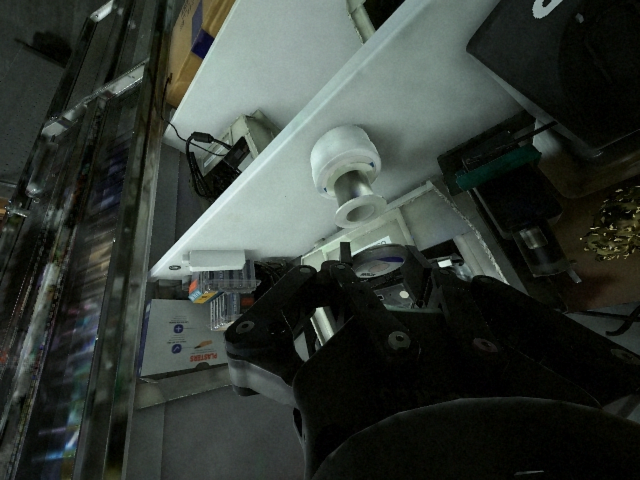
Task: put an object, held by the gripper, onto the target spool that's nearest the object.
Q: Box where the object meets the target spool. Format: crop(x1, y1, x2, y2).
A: crop(290, 160, 410, 280)
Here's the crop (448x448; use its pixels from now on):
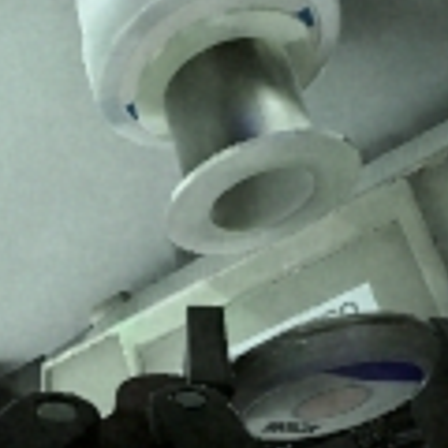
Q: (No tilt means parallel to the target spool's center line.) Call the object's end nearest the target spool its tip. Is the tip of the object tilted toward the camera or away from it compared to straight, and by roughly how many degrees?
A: Away from the camera, 6°
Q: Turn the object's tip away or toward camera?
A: toward
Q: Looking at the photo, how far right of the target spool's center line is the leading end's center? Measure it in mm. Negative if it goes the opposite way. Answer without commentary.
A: 0.1
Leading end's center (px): (314, 349)
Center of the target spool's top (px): (263, 201)
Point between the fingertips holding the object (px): (313, 354)
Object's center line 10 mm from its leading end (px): (329, 396)
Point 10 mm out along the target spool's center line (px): (277, 242)
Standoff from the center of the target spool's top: 33.8 mm
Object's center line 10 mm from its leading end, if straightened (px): (330, 398)
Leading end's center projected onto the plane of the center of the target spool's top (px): (263, 201)
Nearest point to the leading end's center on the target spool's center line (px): (313, 349)
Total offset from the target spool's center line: 0.2 mm
